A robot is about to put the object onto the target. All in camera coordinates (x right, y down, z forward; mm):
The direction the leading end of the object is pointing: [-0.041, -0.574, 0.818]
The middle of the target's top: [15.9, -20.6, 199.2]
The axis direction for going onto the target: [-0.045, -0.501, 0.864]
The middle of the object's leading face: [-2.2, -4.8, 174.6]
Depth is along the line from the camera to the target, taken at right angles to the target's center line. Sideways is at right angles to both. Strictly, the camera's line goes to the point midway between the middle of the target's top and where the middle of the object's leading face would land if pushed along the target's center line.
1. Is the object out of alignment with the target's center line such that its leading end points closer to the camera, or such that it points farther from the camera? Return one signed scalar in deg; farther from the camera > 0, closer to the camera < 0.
-4.9

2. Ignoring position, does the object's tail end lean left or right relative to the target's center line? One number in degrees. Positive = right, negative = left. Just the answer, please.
-1.0

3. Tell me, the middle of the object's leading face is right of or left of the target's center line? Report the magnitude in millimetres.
left, 19 mm
